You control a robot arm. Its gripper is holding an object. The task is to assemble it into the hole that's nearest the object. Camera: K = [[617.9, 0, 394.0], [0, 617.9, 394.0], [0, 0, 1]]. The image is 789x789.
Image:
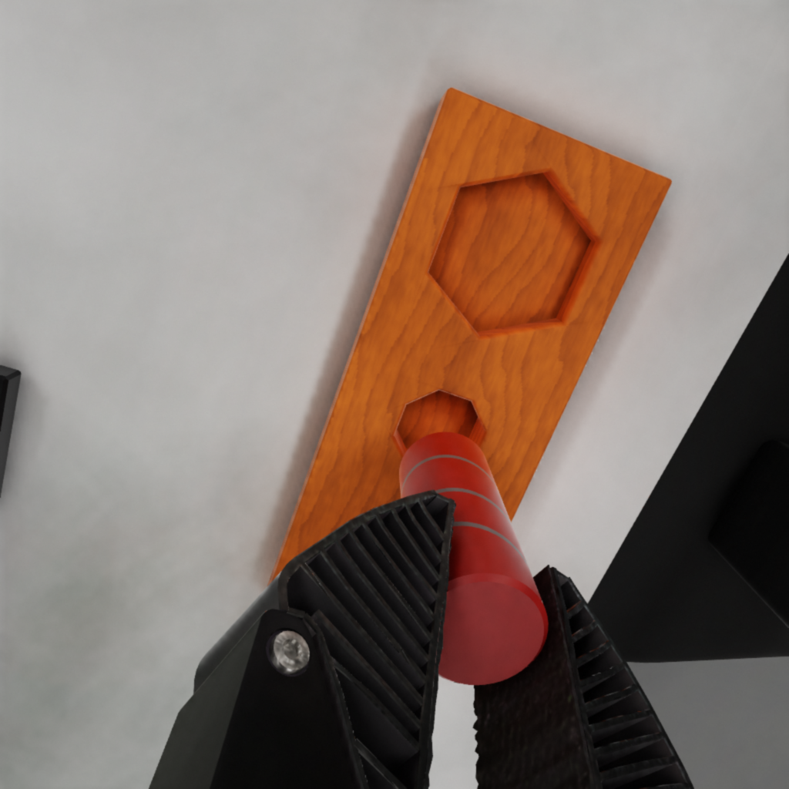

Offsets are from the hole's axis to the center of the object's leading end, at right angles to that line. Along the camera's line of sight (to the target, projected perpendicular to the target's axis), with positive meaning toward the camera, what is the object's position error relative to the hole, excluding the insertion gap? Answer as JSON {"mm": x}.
{"mm": -2.0}
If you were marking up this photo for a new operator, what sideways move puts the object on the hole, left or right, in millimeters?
Right, 2.0 mm
